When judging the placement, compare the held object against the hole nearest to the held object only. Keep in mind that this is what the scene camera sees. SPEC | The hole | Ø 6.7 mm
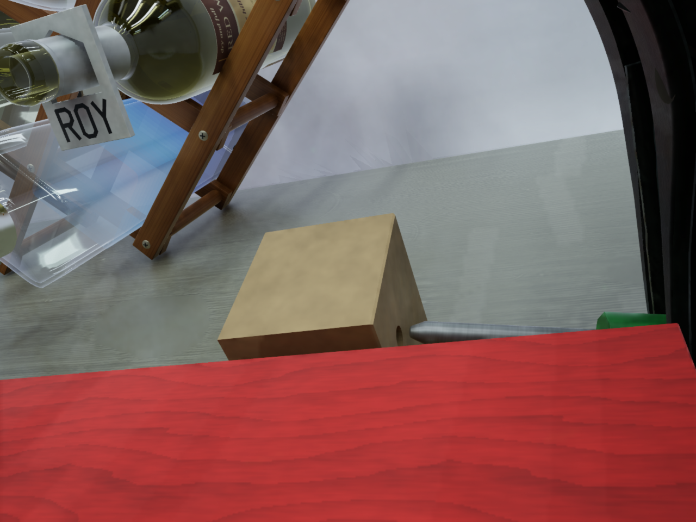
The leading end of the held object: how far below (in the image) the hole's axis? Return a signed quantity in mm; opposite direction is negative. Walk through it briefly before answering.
Leading end at (409, 331), hole at (399, 338)
Gap along the axis ≈ 2.4 mm
Pushed straight in, it lands at (400, 332)
Its miss has a component of 5.6 px toward the top of the picture
Scale that way ≈ 3.89 px/mm
Offset = 5.6 / 3.89 = 1.4 mm
=> -1.4
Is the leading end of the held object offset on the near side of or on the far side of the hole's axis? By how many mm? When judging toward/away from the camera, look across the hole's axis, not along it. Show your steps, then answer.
Leading end at (409, 331), hole at (399, 338)
Gap along the axis ≈ 2.4 mm
Pushed straight in, it lands at (400, 332)
Its miss has a component of 1.4 px to the far side
Scale that way ≈ 0.96 px/mm
Offset = 1.4 / 0.96 = 1.5 mm
=> 1.5 mm to the far side
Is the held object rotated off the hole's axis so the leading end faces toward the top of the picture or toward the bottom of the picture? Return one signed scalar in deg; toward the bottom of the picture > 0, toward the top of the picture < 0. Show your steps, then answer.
Leading end at (409, 331)
20 mm back along its center line: (488, 335)
If it were straight, that would be at (487, 324)
The difference has a component of 11.5 px toward the bottom of the picture
At about 3.99 px/mm, that's 11.5 / 3.99 = 2.9 mm
Its back end leans asin(2.9 / 20) = 8° that way, so its leading end points toward the top of the picture
=> -8
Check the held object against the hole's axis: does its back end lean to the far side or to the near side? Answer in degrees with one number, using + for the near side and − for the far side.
-13
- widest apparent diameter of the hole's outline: 26 px
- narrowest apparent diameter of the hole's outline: 6 px
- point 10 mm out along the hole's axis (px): (437, 334)
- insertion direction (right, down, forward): [-0.94, 0.13, 0.31]
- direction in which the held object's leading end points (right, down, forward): [-0.99, -0.04, 0.11]
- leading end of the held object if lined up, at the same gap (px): (408, 337)
